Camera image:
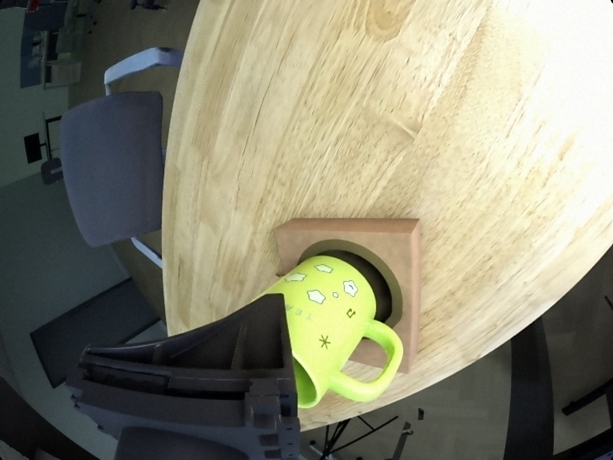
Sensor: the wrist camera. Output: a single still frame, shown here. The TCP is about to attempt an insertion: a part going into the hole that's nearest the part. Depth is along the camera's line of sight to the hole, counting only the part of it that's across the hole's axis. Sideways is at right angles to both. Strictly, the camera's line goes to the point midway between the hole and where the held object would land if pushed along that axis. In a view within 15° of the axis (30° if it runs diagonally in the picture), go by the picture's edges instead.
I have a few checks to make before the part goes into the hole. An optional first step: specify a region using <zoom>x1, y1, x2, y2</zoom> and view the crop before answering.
<zoom>230, 180, 440, 390</zoom>
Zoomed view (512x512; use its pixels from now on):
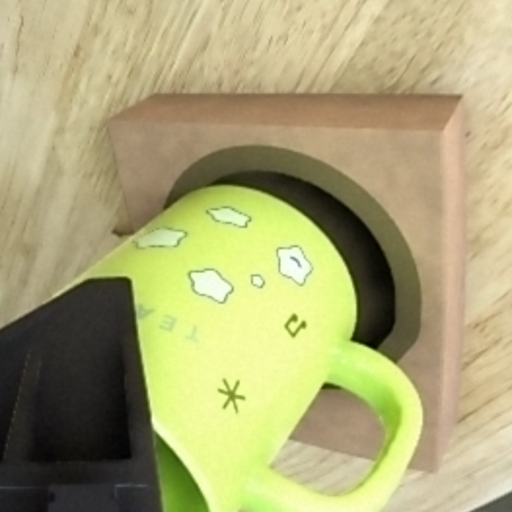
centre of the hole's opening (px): (281, 280)
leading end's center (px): (254, 282)
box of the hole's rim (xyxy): [180, 170, 395, 372]
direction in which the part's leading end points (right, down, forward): [0.55, -0.36, 0.75]
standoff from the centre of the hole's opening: 3.1 mm
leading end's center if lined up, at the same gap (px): (277, 284)
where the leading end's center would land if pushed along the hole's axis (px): (258, 278)
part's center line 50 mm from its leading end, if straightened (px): (179, 364)
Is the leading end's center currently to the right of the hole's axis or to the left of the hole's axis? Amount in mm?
left, 7.2 mm
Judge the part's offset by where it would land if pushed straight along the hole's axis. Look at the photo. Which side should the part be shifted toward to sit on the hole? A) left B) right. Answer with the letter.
B
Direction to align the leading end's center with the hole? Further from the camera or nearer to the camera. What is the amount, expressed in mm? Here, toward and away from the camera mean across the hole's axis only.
nearer, 7.0 mm
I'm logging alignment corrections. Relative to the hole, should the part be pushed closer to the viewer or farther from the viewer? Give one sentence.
It should be pushed closer to the viewer.
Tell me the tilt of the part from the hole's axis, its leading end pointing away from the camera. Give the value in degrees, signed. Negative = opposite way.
-0.8
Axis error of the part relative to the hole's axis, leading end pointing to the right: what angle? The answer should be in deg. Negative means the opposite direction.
0.2
